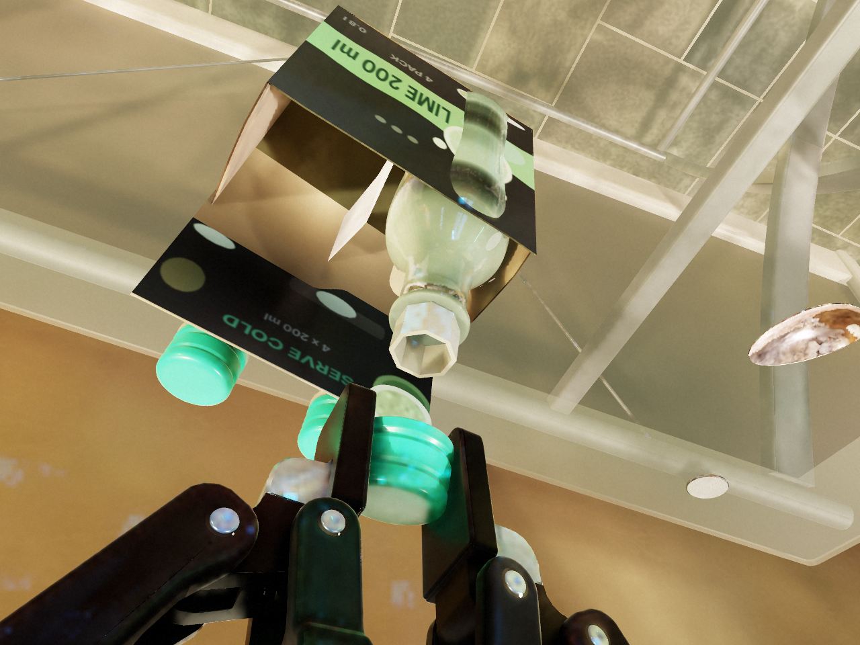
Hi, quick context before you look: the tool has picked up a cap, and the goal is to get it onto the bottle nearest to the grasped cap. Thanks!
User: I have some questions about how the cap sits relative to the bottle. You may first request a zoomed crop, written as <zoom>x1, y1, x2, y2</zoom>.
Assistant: <zoom>250, 270, 600, 620</zoom>
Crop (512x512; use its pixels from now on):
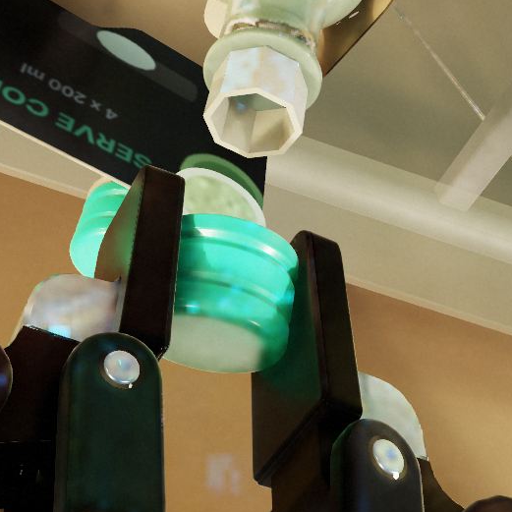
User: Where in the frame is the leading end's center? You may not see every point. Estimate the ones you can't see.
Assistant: (224, 251)
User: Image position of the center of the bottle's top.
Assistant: (252, 124)
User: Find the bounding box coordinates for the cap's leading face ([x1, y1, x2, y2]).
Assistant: [151, 212, 299, 286]
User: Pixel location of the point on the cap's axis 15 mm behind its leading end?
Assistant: (207, 334)
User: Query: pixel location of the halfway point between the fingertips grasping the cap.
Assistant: (221, 238)
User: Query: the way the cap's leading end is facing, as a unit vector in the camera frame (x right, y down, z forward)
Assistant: [0.15, -0.76, 0.63]
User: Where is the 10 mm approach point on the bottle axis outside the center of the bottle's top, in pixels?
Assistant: (245, 159)
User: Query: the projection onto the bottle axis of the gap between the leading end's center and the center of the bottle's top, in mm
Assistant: 36.2 mm
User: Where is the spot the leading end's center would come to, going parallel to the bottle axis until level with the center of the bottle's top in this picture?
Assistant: (254, 108)
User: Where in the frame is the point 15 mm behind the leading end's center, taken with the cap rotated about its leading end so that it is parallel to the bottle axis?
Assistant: (209, 328)
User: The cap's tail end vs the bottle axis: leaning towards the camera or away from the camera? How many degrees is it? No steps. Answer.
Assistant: Away, 9°
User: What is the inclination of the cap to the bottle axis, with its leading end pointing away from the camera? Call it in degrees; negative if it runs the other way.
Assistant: -9
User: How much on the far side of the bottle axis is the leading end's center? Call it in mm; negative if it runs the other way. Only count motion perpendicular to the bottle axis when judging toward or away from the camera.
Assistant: -4.5
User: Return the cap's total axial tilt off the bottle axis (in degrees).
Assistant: 9°
